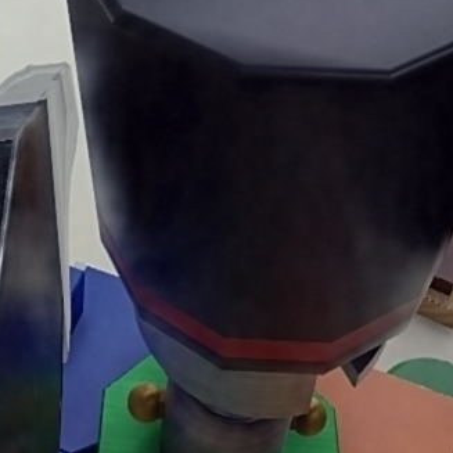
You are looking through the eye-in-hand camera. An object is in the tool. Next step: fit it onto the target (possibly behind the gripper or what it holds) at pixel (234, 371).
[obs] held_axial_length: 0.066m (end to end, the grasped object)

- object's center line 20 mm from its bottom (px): (271, 196)
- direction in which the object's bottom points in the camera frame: [0.02, 0.67, 0.74]
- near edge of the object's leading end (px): (236, 415)
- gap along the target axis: 6.6 mm
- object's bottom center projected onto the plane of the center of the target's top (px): (254, 319)
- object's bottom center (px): (261, 286)
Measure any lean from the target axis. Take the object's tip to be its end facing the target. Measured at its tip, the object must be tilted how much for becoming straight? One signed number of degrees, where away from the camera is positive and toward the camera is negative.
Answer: -11°
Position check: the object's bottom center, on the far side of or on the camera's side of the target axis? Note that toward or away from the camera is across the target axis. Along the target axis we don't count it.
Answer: far side
